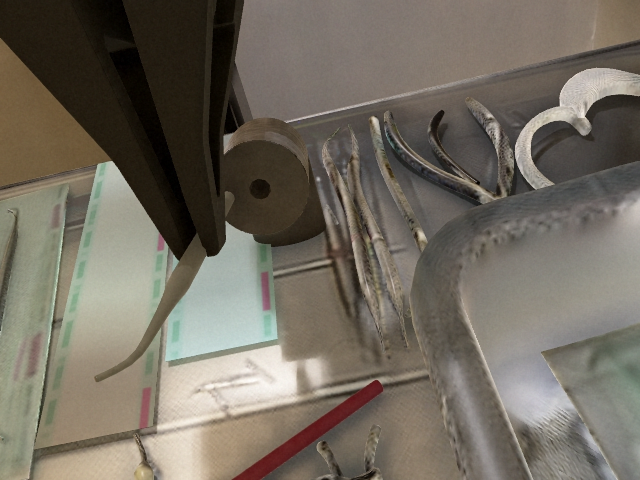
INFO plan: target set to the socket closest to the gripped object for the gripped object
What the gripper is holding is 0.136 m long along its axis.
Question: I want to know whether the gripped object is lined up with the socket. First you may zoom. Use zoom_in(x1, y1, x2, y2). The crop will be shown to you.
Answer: zoom_in(160, 140, 280, 260)
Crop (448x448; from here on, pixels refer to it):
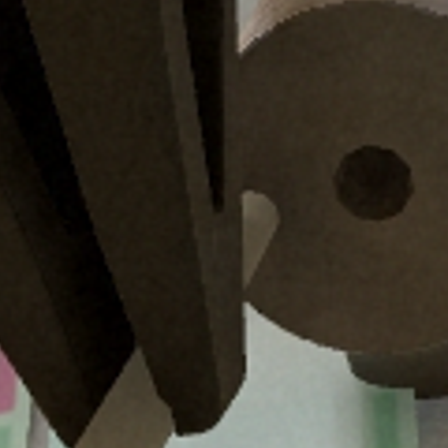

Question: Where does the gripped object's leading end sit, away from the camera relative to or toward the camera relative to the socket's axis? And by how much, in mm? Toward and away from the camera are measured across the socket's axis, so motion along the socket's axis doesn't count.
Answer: away, 6 mm

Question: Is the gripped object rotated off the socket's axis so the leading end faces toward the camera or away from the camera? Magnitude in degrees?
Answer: away, 3.6 deg
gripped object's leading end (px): (252, 216)
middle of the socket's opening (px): (373, 183)
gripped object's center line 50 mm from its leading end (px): (174, 353)
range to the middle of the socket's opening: 23.8 cm
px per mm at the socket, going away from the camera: 9.7
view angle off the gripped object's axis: 14.3 deg
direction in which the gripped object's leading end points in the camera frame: [-0.02, -0.28, 0.96]
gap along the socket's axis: 2 mm
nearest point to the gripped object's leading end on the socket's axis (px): (372, 188)
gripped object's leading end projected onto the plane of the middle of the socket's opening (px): (254, 210)
